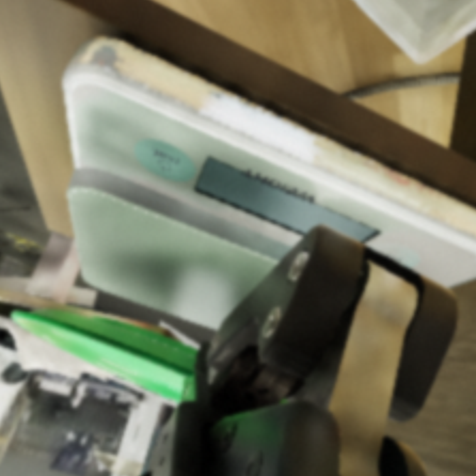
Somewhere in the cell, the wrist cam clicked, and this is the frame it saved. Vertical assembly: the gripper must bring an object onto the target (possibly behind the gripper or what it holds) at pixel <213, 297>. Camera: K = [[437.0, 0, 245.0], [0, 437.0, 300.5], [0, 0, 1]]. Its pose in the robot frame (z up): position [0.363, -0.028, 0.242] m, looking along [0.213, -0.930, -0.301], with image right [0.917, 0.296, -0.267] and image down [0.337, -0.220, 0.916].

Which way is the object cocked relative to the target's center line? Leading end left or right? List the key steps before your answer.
Leading end at x=189, y=365
10 mm back along its center line: x=181, y=382
If it were straight, that would be at x=183, y=383
The difference has a component of 2.0 px left
At about 1.87 px/mm, that's 2.0 / 1.87 = 1.1 mm
Its tail end leans asin(1.1 / 10) = 6° that way, so its leading end points right
Answer: Right
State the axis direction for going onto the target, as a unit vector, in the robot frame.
[0.00, 0.00, -1.00]
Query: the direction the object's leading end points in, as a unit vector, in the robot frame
[0.11, 0.02, -0.99]
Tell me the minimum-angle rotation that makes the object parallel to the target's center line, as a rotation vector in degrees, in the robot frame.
[-1, 6, 0]
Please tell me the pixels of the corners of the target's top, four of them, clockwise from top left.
x=61, y=177, x=417, y=318, x=285, y=354, x=82, y=284
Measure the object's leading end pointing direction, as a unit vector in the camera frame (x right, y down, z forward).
[0.37, -0.88, 0.31]
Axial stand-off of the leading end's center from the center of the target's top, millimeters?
39.0 mm
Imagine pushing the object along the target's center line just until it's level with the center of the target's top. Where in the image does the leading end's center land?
x=210, y=300
